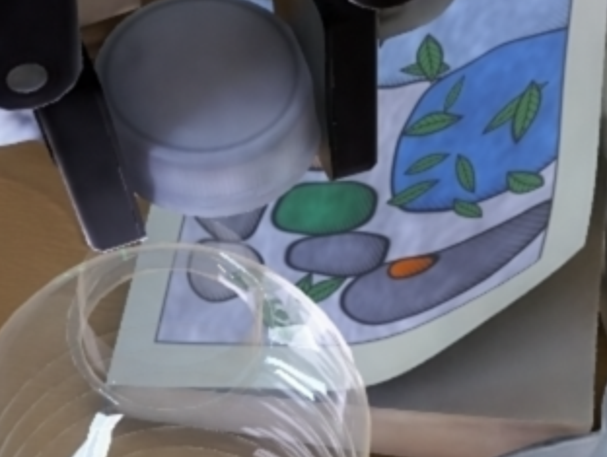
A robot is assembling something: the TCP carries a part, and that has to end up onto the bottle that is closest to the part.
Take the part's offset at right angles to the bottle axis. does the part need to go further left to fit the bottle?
yes
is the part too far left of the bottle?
no
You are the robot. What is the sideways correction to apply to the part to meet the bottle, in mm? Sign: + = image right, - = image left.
-5.0 mm
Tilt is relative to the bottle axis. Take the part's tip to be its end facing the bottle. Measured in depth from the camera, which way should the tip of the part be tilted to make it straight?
Toward the camera
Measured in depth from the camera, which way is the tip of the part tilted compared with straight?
Away from the camera
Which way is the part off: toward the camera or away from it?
Away from the camera, 18.5 mm.
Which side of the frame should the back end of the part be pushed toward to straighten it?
Right
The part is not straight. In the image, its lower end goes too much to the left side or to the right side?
right
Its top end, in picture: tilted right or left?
left
